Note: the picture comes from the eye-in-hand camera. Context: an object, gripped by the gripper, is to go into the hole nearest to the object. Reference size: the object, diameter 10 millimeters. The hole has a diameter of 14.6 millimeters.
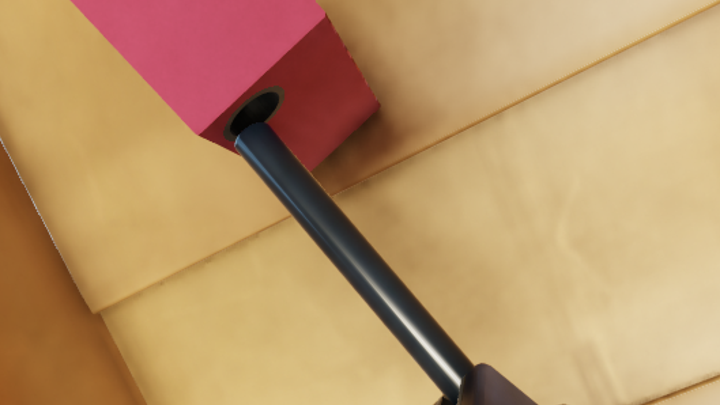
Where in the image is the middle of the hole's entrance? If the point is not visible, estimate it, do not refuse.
(255, 114)
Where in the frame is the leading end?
(251, 136)
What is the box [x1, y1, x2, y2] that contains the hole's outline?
[230, 91, 279, 135]
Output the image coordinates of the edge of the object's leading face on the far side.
(259, 144)
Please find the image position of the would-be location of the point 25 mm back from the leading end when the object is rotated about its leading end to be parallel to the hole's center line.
(323, 214)
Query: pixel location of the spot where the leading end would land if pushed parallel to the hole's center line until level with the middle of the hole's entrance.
(243, 127)
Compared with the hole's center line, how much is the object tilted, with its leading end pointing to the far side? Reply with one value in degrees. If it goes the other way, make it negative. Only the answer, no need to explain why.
9
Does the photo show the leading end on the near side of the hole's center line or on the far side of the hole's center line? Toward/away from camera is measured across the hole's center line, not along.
far side
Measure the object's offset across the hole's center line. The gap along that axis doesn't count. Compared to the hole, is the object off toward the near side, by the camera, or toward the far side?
Toward the far side, 1.8 mm.
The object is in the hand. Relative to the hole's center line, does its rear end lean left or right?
left
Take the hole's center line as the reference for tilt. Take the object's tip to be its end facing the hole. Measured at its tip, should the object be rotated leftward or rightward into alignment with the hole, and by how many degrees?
Leftward, 2°
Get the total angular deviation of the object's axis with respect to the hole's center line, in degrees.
9
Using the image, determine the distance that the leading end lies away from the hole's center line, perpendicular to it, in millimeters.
4.5
